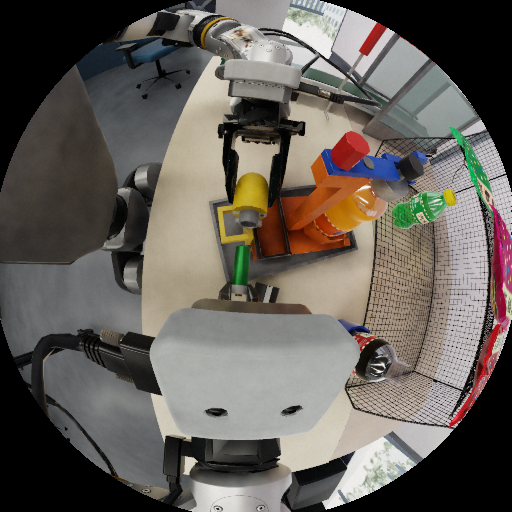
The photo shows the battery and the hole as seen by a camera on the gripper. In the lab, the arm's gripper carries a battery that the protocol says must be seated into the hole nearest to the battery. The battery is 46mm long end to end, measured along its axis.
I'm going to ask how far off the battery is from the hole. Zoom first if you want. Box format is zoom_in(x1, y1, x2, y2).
zoom_in(190, 220, 300, 330)
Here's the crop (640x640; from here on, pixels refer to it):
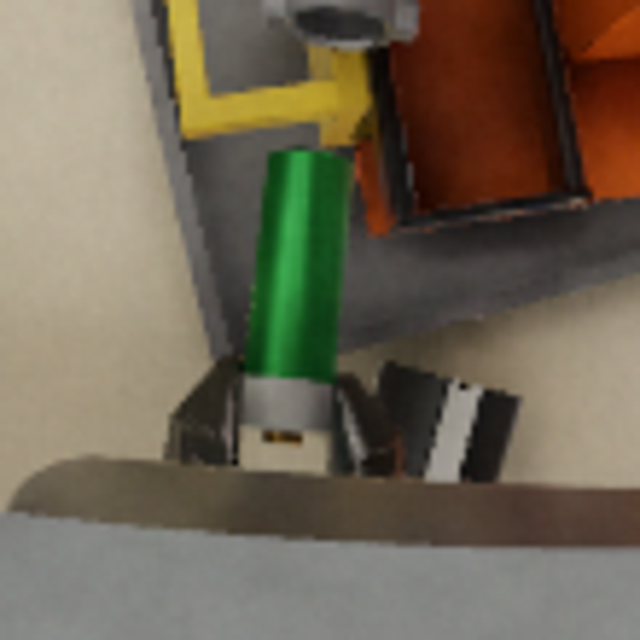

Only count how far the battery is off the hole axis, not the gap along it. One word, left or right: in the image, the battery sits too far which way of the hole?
left

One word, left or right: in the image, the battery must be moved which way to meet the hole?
right

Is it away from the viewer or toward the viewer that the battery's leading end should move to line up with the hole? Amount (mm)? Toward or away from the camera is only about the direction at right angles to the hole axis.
Hard to tell from this view: somewhere between 6 mm toward and 6 mm away. A closer look or another angle would help.

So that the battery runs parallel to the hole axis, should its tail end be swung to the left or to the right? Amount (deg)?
0°

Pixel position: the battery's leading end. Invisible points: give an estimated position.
[310, 158]

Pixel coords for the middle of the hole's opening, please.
[338, 28]

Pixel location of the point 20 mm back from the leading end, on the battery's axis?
[297, 280]

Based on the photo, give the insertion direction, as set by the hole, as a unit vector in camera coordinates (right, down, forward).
[0.09, -0.97, 0.21]

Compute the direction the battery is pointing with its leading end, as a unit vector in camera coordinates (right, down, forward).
[0.09, -0.97, 0.21]

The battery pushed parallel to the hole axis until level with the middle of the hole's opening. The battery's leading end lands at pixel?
[324, 31]

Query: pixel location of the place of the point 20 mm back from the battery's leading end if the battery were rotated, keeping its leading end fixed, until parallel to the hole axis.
[297, 280]

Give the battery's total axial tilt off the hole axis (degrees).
0
